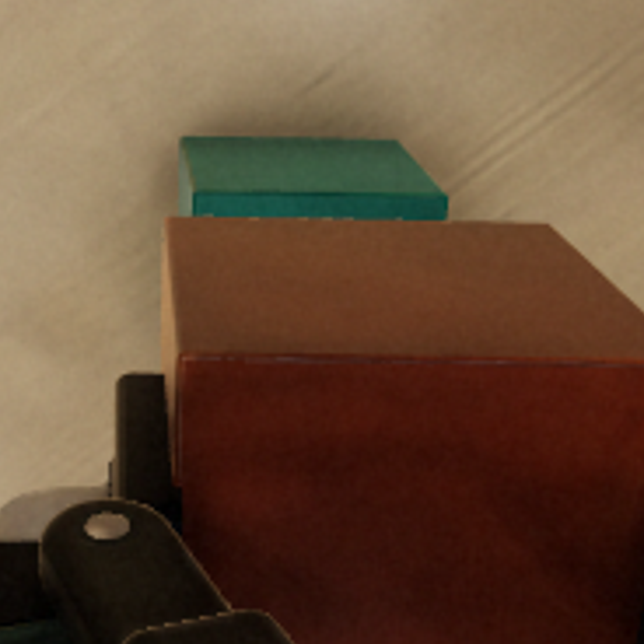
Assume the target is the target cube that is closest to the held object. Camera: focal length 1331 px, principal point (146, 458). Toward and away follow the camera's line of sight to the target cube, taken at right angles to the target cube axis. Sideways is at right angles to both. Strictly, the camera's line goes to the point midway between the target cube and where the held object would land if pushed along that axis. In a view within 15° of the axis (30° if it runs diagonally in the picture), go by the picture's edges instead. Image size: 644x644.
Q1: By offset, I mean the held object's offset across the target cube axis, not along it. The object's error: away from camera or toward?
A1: Toward the camera.
